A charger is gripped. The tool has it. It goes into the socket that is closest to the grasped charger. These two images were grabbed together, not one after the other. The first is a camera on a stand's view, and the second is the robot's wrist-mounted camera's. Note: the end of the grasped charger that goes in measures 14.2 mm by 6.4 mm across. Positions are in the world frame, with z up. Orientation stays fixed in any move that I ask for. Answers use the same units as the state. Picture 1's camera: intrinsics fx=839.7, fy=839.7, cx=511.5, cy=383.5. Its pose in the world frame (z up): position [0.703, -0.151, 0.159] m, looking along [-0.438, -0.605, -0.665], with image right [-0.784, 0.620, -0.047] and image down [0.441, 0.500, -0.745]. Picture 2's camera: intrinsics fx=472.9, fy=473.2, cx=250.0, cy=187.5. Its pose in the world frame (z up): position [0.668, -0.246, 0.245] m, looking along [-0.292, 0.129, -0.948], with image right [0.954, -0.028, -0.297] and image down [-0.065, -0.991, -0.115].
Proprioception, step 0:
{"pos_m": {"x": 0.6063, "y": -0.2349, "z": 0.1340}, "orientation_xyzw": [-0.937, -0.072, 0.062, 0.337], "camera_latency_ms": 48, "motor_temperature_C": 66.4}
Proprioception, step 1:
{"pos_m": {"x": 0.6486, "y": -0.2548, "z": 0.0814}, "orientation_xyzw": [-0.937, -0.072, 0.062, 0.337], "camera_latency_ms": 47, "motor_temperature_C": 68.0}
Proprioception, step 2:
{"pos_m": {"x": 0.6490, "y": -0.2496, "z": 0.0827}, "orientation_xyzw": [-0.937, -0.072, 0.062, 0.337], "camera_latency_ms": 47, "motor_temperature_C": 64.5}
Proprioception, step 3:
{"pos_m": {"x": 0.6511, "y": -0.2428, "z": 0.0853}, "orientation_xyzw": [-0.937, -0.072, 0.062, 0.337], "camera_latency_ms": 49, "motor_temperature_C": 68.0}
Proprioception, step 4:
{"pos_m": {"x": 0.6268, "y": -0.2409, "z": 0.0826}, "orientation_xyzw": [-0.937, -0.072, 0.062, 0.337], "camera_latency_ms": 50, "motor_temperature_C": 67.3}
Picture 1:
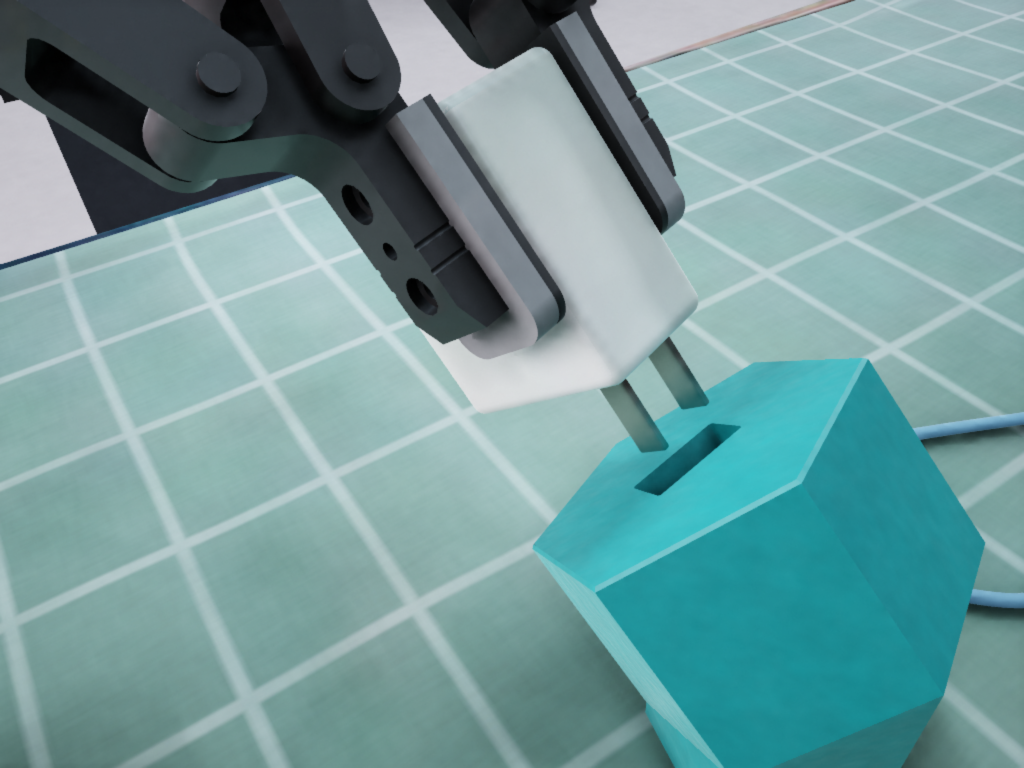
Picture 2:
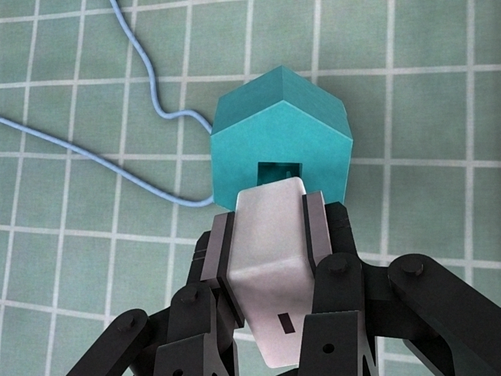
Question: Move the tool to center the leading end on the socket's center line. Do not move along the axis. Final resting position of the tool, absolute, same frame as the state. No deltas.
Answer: {"x": 0.6286, "y": -0.2406, "z": 0.0824}
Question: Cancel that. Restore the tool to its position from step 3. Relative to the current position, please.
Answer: {"x": 0.0243, "y": -0.0019, "z": 0.0027}
